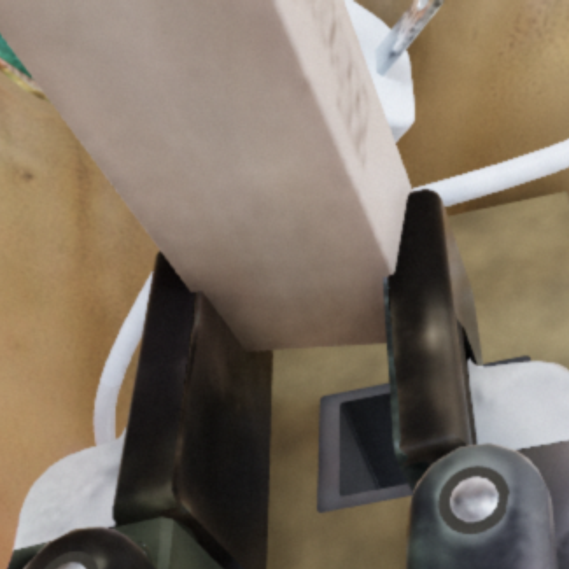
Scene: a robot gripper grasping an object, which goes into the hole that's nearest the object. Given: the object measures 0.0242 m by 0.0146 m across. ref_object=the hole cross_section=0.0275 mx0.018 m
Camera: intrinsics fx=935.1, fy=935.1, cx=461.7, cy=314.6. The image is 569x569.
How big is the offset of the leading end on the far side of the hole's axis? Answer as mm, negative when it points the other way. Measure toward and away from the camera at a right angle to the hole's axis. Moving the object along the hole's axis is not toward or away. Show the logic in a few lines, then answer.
Leading end at [335, 299], hole at [428, 430]
Gap along the axis ≈ 31.0 mm
Pushed straight in, it lands at [394, 447]
Its miss has a component of 4.2 px nearer to the camera
Scale that way ≈ 5.15 px/mm
Offset = 4.2 / 5.15 = 0.8 mm
Answer: -0.8

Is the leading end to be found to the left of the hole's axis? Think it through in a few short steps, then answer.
Leading end at [335, 299], hole at [428, 430]
Gap along the axis ≈ 31.0 mm
Pushed straight in, it lands at [394, 447]
Its miss has a component of 38.0 px to the left
Scale that way ≈ 6.74 px/mm
Offset = 38.0 / 6.74 = 5.6 mm
Answer: Yes

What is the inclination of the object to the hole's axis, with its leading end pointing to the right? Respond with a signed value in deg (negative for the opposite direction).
+4

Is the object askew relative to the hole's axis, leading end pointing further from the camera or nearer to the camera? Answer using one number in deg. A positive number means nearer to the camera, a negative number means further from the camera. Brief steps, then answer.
Leading end at [335, 299]
30 mm back along its center line: [243, 126]
If it were straight, that would be at [253, 93]
The difference has a component of 23.5 px nearer to the camera
At about 4.79 px/mm, that's 23.5 / 4.79 = 4.9 mm
Its back end leans asin(4.9 / 30) = 9° that way, so its leading end points further from the camera
Answer: -9

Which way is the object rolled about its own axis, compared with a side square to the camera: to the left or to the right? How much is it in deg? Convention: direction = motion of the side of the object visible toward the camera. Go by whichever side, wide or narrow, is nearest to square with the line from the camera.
Left, 30 degrees

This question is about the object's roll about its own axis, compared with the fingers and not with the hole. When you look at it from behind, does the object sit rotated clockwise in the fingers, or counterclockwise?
clockwise

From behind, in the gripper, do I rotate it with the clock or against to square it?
against

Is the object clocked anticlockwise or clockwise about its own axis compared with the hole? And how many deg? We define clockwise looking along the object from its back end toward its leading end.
Clockwise, 11 degrees

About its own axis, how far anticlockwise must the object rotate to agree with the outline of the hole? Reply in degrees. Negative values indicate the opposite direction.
+11

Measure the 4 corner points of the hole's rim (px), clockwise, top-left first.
[339, 402], [510, 368], [527, 460], [339, 496]

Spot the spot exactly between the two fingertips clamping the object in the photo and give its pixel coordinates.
[320, 269]

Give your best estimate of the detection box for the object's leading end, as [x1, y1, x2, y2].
[234, 246, 433, 353]

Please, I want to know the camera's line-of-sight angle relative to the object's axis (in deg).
41 degrees
